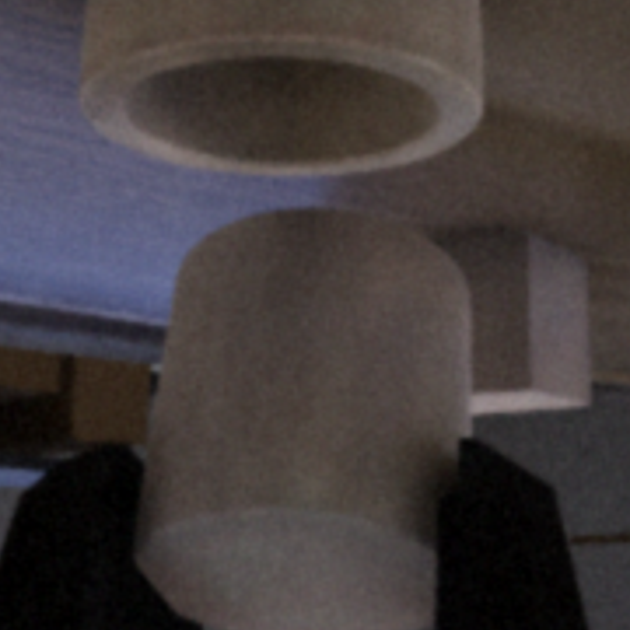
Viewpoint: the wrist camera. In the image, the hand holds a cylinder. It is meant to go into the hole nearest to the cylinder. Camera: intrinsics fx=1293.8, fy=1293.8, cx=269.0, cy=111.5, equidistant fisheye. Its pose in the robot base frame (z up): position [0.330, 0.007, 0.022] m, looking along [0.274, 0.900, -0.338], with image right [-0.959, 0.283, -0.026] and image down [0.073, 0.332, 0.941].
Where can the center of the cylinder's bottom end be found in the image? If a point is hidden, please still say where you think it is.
(322, 300)

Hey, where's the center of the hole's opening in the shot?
(280, 119)

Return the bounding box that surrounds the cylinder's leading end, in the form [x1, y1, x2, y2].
[176, 206, 470, 379]

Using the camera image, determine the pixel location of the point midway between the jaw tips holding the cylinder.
(311, 486)

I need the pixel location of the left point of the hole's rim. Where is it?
(122, 116)

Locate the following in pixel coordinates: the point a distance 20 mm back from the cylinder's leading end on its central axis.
(308, 479)

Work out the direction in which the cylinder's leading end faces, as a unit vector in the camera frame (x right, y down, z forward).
[0.09, -0.72, 0.69]

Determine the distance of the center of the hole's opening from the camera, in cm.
13.4 cm

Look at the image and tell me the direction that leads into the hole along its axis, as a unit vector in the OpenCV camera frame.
[0.03, -0.94, 0.34]

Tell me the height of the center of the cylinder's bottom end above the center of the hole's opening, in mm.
19.0

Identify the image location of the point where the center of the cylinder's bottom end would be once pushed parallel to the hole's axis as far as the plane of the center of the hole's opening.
(324, 120)

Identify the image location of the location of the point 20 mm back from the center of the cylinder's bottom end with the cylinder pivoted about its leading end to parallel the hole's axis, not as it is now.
(318, 502)

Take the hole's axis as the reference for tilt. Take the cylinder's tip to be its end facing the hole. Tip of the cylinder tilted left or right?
Right

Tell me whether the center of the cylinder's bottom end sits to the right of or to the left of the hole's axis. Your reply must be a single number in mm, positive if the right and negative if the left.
+4.6

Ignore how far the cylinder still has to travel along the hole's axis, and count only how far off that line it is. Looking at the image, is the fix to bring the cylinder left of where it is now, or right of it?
The fix is to bring it left.

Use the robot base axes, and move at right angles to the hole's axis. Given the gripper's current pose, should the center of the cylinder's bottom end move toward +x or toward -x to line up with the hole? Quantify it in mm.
4.4 mm +x

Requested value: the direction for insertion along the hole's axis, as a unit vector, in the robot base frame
[0.00, 0.00, -1.00]

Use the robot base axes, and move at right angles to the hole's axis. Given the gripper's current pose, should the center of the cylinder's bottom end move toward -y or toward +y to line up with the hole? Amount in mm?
1.2 mm -y

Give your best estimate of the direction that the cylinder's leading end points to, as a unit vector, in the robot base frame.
[0.05, 0.41, -0.91]

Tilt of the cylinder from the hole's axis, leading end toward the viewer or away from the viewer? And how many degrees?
24° away

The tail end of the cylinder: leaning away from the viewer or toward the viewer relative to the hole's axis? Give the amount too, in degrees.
24° toward
